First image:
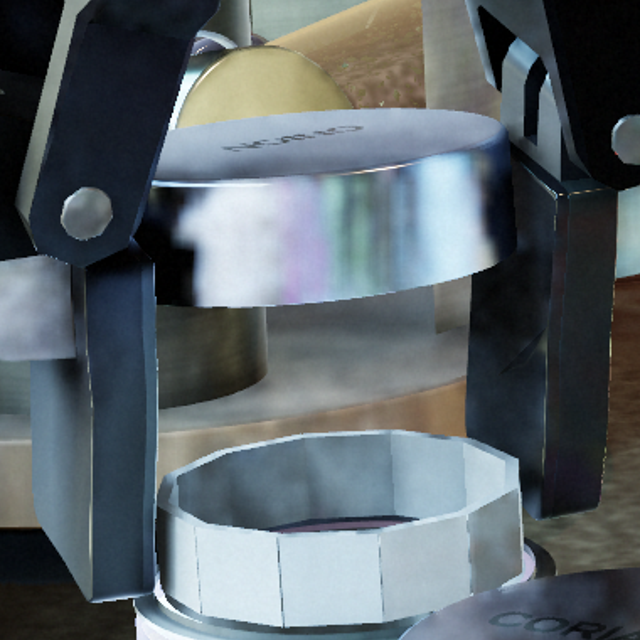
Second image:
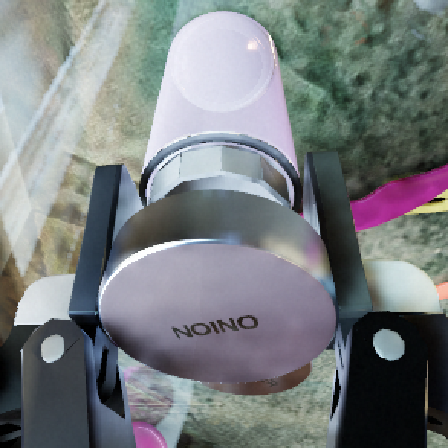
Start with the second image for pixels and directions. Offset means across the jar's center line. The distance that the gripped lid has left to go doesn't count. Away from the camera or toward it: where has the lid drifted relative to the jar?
Toward it
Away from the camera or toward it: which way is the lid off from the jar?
toward
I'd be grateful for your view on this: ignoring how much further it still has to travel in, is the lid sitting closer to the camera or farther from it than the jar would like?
closer
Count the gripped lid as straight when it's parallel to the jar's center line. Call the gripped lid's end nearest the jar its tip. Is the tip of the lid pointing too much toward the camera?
No
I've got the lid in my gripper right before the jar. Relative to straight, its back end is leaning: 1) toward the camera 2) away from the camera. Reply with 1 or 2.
1
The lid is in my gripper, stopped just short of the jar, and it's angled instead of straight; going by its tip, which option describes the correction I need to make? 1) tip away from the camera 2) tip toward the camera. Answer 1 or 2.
2
